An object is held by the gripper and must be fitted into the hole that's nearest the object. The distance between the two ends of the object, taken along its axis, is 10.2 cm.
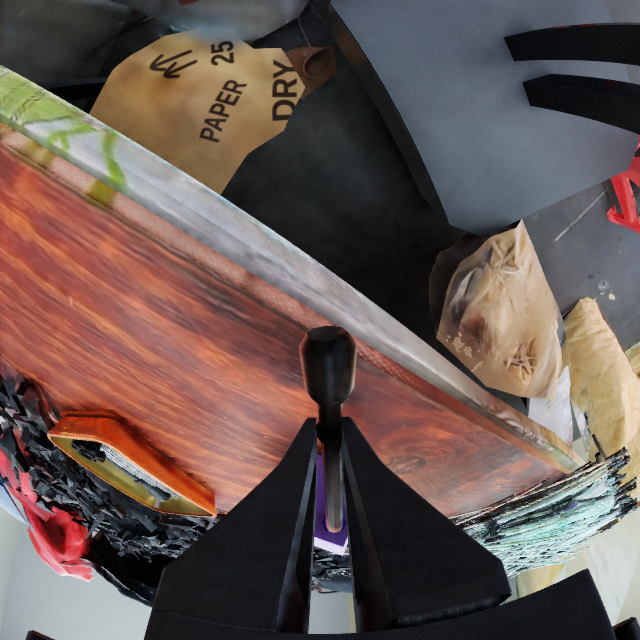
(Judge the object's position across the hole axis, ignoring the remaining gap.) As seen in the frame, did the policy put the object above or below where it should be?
Below
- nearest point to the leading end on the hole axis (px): (333, 521)
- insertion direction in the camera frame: [0.05, 0.77, 0.64]

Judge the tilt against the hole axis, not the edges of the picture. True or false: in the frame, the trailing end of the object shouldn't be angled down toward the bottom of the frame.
False
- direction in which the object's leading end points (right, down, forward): [0.05, 0.94, 0.34]
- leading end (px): (334, 526)
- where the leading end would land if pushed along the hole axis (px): (334, 528)
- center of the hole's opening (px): (334, 522)
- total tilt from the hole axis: 19.7°
